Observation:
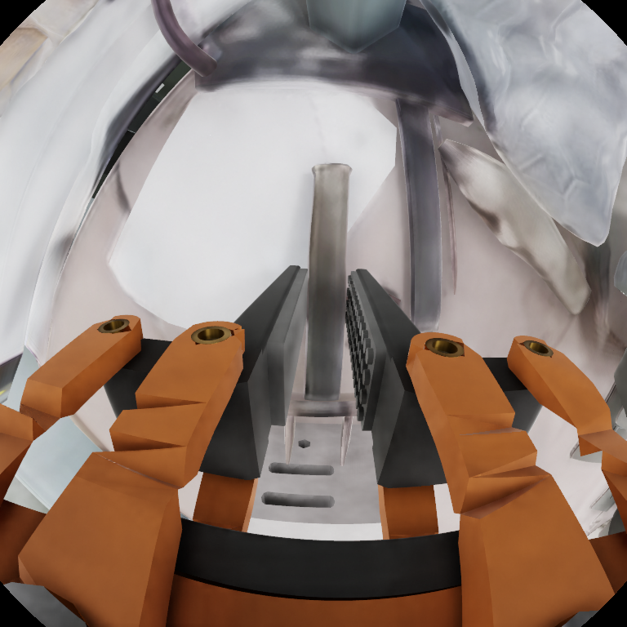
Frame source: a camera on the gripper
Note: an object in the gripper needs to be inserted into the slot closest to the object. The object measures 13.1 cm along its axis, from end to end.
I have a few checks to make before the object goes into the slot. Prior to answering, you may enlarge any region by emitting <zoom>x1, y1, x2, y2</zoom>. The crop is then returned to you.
<zoom>190, 240, 510, 560</zoom>
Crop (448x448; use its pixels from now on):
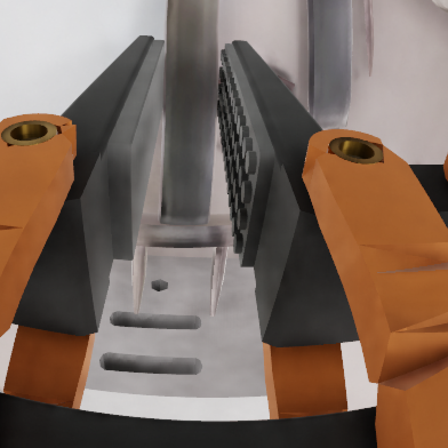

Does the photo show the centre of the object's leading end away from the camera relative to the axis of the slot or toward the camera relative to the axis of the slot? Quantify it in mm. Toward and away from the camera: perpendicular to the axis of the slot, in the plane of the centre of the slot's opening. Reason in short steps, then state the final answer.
Leading end at (174, 315), slot at (155, 321)
Gap along the axis ≈ 4.0 mm
Pushed straight in, it lands at (174, 323)
Its miss has a component of 1.4 px toward the camera
Scale that way ≈ 2.14 px/mm
Offset = 1.4 / 2.14 = 0.7 mm
Answer: toward, 0.7 mm

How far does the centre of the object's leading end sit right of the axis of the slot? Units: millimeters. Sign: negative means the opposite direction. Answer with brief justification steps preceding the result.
Leading end at (174, 315), slot at (155, 321)
Gap along the axis ≈ 4.0 mm
Pushed straight in, it lands at (174, 323)
Its miss has a component of 18.8 px right
Scale that way ≈ 3.06 px/mm
Offset = 18.8 / 3.06 = 6.1 mm
Answer: 6.1

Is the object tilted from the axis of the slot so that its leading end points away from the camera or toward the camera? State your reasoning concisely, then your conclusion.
If it were straight, the object would be seen about 44° from end-on
It's seen about 58° from end-on
Its rear end leans 58 - 44 = 14° away from the camera, so its leading end points toward the camera
Answer: toward

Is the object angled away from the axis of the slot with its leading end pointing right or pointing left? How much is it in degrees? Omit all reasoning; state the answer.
left, 1 degree
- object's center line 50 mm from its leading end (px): (182, 165)
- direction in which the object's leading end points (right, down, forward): [-0.04, 1.00, 0.03]
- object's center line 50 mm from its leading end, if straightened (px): (179, 179)
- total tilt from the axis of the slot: 14 degrees
